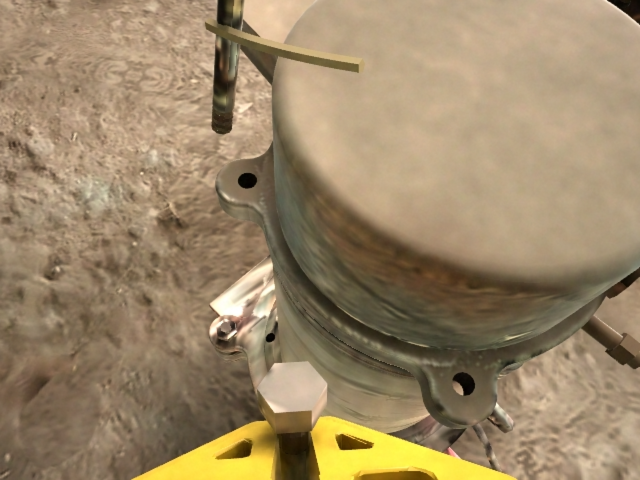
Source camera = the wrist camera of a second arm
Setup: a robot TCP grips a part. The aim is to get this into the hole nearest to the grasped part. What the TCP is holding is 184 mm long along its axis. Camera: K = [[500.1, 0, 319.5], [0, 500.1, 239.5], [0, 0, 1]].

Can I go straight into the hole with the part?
No. Tilt the part's back end 11° left and 5° closer to the camera, pivoting on its bottom. Shift the part 4.5 mm right and 1.4 mm farther from the camera. Then slide it straight in.
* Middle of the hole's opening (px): (247, 180)
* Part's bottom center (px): (221, 128)
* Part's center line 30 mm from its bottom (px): (229, 22)
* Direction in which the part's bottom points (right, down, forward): [-0.21, 0.56, 0.80]
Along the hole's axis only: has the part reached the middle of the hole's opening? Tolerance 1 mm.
No
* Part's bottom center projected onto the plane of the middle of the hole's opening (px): (233, 186)
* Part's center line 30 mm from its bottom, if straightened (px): (201, 31)
